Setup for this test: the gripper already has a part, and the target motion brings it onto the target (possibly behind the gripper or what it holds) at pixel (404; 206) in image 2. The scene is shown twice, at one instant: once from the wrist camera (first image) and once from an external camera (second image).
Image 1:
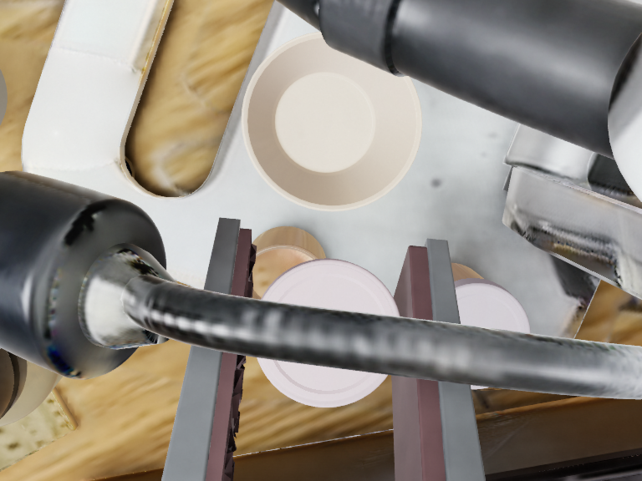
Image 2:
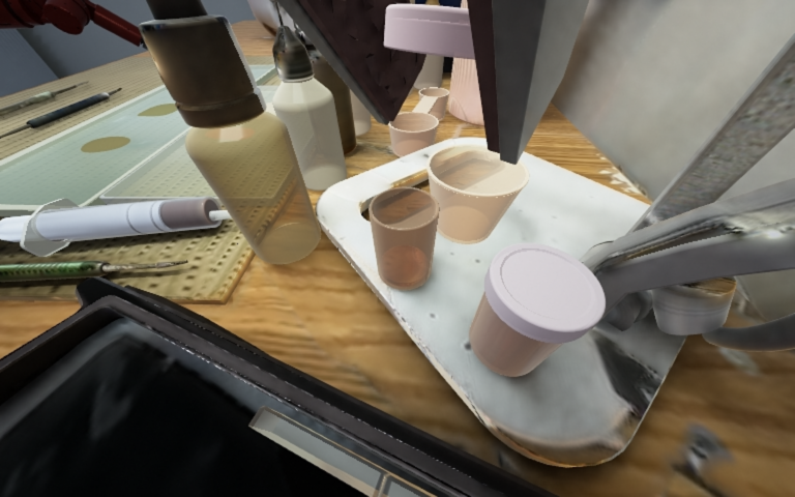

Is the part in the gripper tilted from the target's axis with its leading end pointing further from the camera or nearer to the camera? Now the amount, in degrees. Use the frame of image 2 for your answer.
nearer, 8.0 deg

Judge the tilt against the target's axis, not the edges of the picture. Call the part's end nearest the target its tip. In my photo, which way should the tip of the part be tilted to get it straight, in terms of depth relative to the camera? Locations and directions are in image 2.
Away from the camera

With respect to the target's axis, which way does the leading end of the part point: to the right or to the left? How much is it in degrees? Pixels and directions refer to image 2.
left, 5.2 deg

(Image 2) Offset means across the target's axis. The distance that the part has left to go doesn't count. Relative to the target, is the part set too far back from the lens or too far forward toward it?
Too far forward toward the lens, 0.9 mm.

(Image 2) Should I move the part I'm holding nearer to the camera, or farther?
I should move it farther.

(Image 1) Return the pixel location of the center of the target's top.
(282,294)

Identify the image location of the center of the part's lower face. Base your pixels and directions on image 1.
(325,329)

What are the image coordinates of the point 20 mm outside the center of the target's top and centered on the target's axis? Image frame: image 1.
(281,318)

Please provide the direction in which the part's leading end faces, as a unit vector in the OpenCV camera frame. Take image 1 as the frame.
[-0.05, 0.00, 1.00]

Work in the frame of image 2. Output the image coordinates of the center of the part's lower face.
(445,53)

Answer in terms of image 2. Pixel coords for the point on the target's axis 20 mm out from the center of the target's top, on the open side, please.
(404,141)

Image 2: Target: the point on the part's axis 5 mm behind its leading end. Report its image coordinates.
(451,18)

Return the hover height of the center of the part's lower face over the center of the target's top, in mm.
37.5 mm

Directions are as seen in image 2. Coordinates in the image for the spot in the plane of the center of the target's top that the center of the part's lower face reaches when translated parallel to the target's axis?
(430,209)

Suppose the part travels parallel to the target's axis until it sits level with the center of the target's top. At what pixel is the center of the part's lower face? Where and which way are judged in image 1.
(318,281)

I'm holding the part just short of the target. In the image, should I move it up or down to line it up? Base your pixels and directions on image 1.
down

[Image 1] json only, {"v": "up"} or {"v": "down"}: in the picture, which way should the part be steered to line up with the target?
{"v": "down"}
